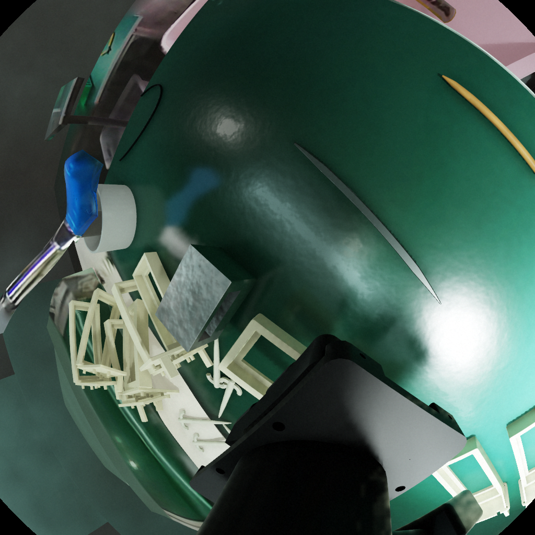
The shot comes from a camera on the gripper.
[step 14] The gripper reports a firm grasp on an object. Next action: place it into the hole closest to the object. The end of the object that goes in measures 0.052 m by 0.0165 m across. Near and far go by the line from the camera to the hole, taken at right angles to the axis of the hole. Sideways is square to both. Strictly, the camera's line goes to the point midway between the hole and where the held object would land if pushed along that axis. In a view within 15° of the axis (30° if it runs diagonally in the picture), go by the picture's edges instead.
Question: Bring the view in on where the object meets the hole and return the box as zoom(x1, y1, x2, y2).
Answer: zoom(140, 250, 300, 410)
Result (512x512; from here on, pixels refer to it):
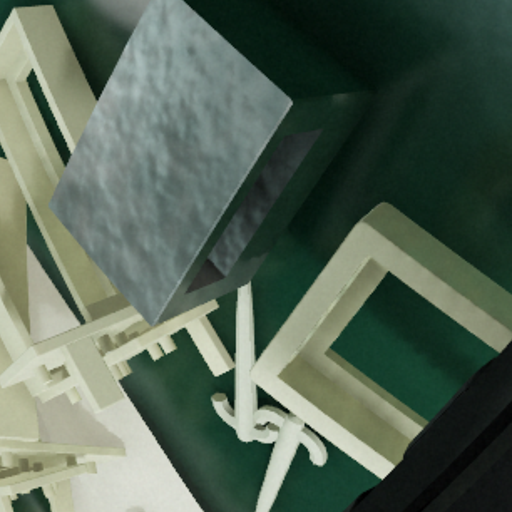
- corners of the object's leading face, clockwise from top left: (359, 218), (382, 198), (274, 347), (245, 375)
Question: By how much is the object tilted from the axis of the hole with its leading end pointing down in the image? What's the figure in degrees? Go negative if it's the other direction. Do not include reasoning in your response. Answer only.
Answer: 5
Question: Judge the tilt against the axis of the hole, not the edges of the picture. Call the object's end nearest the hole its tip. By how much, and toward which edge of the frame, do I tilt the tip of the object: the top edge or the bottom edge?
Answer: 5° toward the top edge
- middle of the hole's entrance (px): (251, 214)
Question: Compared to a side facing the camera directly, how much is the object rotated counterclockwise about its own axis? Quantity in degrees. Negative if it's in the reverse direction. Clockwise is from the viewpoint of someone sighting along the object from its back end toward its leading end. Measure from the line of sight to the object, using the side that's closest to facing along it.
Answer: 31
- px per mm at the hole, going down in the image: 3.9
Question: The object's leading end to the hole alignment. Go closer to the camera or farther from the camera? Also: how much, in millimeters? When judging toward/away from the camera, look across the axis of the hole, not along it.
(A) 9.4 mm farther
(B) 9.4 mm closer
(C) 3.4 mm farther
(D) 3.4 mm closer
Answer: A
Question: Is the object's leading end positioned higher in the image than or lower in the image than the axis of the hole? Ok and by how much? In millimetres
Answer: 3.1 mm lower
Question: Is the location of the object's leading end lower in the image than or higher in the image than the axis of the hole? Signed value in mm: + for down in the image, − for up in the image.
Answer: 3.1
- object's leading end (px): (312, 290)
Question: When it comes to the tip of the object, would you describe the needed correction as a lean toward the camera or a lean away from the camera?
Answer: Away
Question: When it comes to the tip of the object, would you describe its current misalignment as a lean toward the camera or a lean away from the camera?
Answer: Toward
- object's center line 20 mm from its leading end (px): (381, 343)
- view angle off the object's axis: 85°
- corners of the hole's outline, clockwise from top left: (284, 136), (323, 128), (225, 277), (183, 295)
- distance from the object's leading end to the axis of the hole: 9.9 mm
